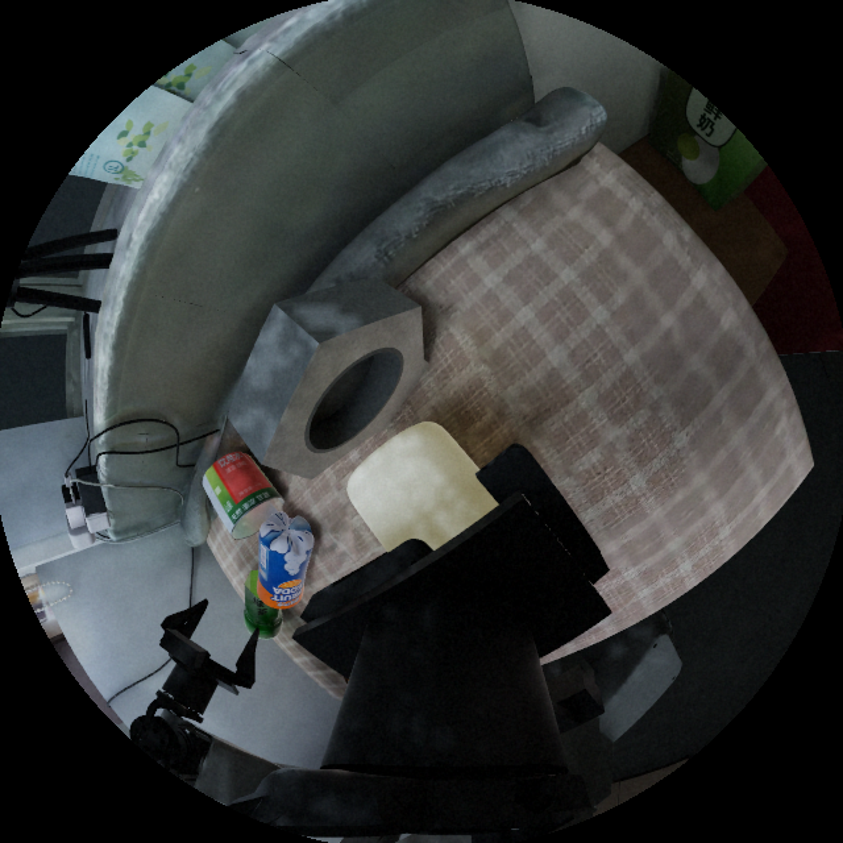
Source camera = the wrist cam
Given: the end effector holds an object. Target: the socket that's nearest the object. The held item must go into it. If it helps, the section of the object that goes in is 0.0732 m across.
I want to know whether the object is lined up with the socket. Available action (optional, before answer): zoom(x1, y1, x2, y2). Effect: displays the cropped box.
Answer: zoom(260, 280, 540, 560)
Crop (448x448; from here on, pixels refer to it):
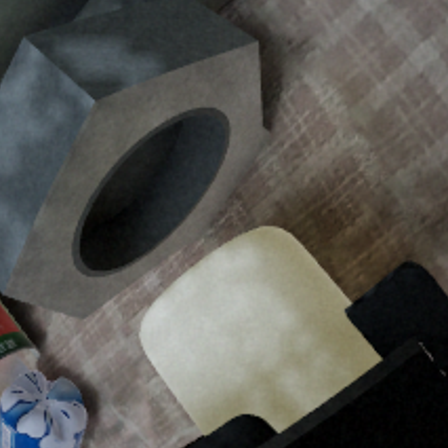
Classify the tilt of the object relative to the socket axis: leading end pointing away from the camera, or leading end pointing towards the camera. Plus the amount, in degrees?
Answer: away, 1 degree
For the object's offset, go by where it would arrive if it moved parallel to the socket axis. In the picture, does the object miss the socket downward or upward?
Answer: It misses downward in the picture.
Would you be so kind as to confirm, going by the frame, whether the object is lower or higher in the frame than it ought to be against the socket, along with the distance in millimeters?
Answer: Lower, 10.1 mm
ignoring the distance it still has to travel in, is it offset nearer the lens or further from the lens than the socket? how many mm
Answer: further from the lens, 5.6 mm
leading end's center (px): (208, 279)
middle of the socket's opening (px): (157, 197)
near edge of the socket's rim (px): (123, 161)
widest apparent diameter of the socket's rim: 197 px
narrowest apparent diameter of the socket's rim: 82 px
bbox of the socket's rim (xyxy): [79, 115, 224, 271]
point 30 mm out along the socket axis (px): (210, 246)
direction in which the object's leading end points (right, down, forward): [-0.62, -0.75, 0.25]
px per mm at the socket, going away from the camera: 1.0
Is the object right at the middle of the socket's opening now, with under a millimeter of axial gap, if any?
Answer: no
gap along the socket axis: 37.0 mm
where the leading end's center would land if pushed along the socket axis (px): (144, 219)
